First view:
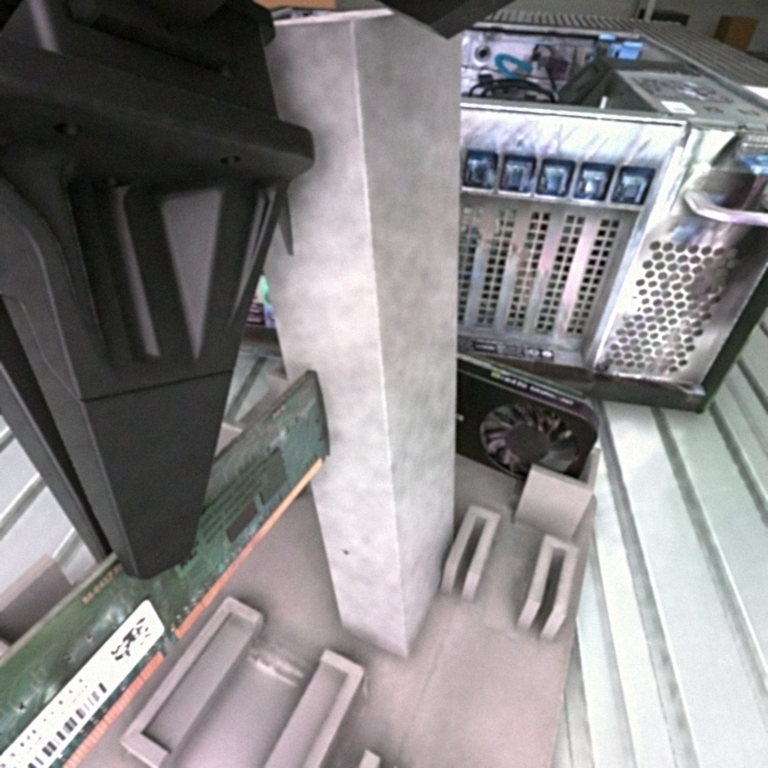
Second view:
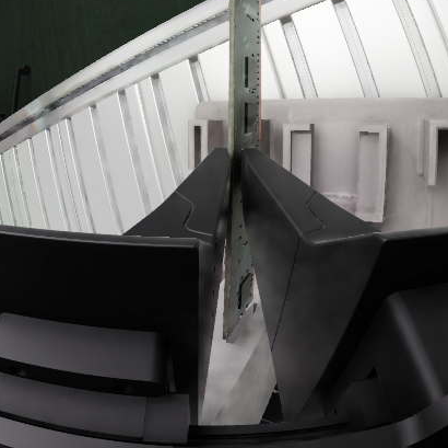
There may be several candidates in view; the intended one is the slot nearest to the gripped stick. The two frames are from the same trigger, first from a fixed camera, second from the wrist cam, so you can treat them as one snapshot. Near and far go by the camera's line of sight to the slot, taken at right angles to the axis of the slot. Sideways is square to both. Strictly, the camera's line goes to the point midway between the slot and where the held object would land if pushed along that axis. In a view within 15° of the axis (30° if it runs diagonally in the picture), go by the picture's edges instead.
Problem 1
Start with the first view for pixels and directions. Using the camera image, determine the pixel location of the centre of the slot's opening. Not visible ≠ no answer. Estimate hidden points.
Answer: (320, 415)
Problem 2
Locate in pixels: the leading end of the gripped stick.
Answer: (318, 416)
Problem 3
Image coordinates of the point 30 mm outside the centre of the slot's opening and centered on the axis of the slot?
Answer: (256, 491)
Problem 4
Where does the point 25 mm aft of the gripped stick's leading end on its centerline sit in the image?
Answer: (261, 477)
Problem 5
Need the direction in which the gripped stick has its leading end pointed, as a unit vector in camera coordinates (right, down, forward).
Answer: [0.45, -0.54, 0.71]
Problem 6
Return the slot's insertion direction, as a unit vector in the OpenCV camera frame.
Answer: [0.43, -0.56, 0.71]
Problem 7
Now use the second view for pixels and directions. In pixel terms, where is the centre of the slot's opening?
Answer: (243, 321)
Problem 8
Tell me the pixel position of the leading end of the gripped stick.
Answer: (239, 317)
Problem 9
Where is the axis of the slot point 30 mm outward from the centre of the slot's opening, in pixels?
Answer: (246, 246)
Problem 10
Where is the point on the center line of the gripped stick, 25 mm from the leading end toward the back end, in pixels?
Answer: (242, 255)
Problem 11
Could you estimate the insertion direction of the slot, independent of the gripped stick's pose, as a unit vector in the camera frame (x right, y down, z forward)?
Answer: [-0.01, 1.00, 0.02]
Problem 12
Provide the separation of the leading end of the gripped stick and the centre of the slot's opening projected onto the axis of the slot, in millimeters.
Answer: 3
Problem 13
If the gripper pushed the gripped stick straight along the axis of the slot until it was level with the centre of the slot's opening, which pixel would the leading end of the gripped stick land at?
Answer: (239, 323)
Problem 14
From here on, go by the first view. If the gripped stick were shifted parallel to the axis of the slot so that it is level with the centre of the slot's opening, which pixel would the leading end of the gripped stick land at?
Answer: (322, 411)
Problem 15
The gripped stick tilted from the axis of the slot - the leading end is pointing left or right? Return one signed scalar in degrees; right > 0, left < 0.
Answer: 2
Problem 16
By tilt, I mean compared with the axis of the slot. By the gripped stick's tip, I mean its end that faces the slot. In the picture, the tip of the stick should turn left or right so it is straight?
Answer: left
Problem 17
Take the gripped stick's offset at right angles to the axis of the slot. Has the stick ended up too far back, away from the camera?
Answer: No
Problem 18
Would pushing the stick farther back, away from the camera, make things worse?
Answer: No
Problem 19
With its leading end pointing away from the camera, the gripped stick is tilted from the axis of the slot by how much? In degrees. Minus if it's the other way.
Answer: 1
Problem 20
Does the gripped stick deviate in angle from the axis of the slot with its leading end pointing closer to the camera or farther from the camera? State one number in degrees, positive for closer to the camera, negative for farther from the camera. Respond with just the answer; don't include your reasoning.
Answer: -1
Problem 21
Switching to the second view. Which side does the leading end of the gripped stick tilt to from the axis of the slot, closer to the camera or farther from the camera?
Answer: Farther
